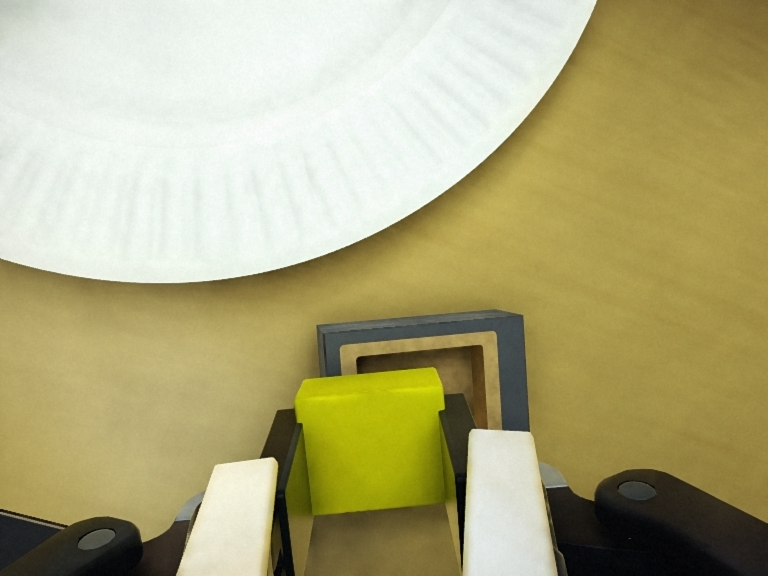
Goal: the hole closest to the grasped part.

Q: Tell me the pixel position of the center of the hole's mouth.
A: (424, 403)

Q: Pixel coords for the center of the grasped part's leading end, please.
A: (374, 426)

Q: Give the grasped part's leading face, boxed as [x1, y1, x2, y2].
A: [302, 366, 444, 484]

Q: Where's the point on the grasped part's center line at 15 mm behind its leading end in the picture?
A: (374, 448)

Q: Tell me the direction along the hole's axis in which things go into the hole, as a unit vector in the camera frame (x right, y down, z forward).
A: [-0.18, -0.04, 0.98]

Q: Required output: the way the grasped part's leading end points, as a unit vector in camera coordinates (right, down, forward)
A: [-0.01, -0.10, 0.99]

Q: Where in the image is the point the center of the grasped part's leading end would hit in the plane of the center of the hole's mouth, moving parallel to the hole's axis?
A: (371, 421)

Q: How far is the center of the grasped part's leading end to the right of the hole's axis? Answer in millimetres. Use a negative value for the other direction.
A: -13.1

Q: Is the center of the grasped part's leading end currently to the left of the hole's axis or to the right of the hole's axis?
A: left

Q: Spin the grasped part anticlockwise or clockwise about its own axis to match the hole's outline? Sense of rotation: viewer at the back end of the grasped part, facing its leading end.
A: clockwise

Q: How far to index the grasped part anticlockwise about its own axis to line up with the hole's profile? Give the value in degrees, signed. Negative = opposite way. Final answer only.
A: -2

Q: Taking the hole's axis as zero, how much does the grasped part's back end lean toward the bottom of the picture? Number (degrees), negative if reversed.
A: 3

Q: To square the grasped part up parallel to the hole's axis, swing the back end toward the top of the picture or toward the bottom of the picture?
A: up

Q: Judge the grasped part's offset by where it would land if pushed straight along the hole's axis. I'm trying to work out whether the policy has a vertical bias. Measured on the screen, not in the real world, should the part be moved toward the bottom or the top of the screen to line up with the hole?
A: Top

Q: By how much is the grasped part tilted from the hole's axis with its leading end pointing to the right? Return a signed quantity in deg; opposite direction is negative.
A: 10
